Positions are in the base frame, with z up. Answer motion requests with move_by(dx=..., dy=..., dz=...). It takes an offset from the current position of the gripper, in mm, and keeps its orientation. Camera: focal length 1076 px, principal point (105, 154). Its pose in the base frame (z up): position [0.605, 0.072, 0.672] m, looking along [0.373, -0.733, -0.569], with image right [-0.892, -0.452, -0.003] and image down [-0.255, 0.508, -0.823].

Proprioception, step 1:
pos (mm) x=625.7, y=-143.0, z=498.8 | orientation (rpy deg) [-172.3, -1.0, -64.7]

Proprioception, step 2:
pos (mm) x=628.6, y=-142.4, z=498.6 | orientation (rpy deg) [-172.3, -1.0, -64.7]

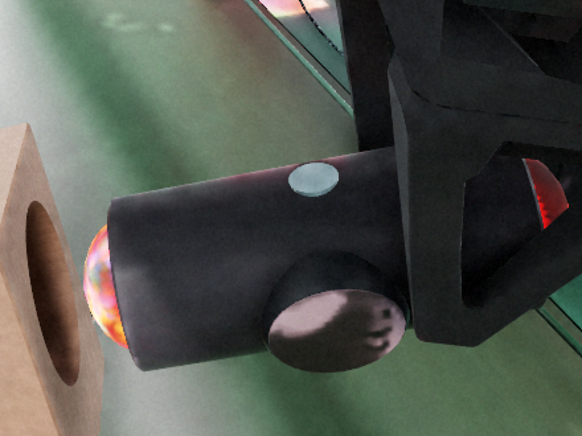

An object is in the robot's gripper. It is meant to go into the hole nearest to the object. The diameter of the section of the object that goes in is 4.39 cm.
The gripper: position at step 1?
x=625.7, y=-143.0, z=498.8
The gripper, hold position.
move_by(dx=0.0, dy=0.0, dz=0.0)
